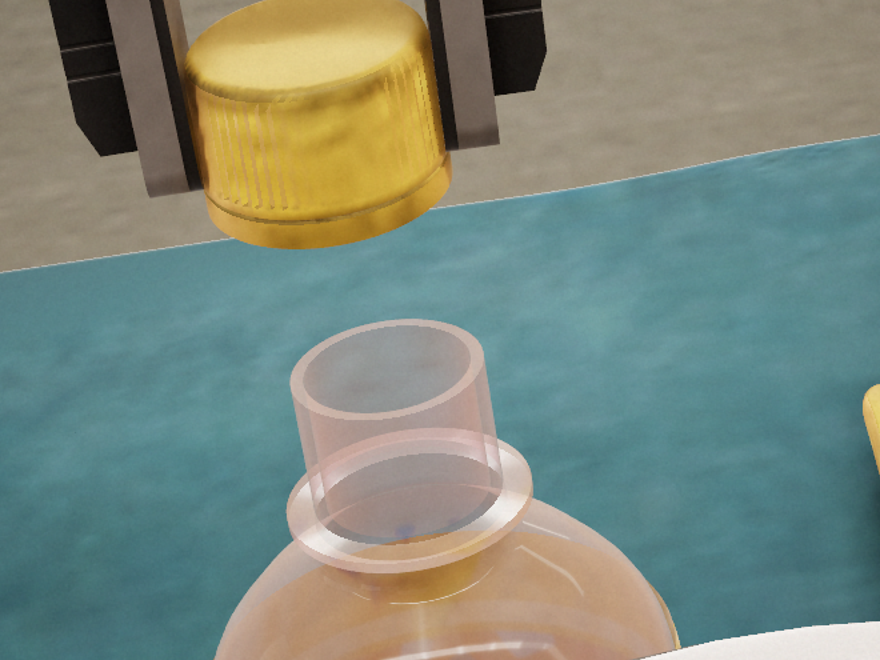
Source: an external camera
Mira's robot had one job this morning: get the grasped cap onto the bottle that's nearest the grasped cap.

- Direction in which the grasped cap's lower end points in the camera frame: [0.14, 0.85, 0.51]
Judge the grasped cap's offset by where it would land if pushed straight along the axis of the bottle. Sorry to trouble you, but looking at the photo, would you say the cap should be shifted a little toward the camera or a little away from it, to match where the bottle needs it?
away
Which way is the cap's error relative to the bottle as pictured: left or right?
Left
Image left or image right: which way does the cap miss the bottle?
Image left
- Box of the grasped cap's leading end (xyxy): [207, 127, 452, 249]
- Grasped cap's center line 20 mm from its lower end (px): (304, 41)
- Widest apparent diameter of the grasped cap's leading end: 247 px
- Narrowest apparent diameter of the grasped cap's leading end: 115 px
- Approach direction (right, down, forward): [0.13, 0.86, 0.49]
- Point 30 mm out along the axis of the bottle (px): (352, 160)
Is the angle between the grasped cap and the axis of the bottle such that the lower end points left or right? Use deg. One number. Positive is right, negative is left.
0
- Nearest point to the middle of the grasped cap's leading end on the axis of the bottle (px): (353, 165)
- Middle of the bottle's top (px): (386, 367)
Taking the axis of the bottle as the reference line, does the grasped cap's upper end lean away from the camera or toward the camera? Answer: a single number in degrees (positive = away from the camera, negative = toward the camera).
-1
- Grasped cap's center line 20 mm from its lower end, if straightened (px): (305, 39)
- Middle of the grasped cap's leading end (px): (329, 186)
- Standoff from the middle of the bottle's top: 29 mm
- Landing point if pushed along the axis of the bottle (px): (363, 389)
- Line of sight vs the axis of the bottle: 60 deg
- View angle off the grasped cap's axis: 62 deg
